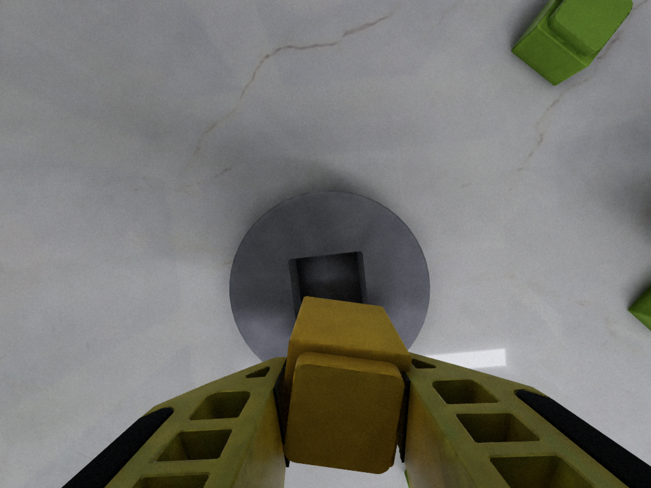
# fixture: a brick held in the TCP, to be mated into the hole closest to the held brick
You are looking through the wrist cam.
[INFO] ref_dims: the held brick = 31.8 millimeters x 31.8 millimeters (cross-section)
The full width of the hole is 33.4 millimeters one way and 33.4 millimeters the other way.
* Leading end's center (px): (338, 339)
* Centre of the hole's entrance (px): (329, 291)
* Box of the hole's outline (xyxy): [288, 250, 369, 331]
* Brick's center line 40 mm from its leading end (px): (342, 409)
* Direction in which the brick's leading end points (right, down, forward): [0.02, -0.10, 0.99]
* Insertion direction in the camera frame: [0.01, -0.08, 1.00]
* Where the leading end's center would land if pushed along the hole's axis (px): (337, 324)
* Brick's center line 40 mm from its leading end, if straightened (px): (344, 406)
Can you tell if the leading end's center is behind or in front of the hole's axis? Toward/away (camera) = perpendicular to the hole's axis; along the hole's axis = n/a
Behind
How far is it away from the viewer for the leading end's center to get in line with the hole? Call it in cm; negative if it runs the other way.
-1.55
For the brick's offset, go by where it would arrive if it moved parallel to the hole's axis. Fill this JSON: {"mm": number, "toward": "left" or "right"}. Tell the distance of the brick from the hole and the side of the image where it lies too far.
{"mm": 2.6, "toward": "right"}
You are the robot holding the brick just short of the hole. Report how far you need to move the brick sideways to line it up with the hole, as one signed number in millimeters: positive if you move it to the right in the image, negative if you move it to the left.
-2.6 mm
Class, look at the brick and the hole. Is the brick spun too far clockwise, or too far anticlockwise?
clockwise
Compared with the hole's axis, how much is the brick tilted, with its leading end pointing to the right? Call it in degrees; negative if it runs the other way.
+1
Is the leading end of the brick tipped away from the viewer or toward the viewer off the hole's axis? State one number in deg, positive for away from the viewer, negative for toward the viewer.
-1
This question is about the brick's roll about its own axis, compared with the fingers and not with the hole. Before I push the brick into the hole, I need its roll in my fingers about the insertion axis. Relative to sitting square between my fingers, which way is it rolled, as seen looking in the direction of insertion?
Clockwise
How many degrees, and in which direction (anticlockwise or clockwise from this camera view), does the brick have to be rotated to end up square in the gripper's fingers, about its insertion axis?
10°, anticlockwise
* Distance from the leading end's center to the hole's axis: 1.58 cm
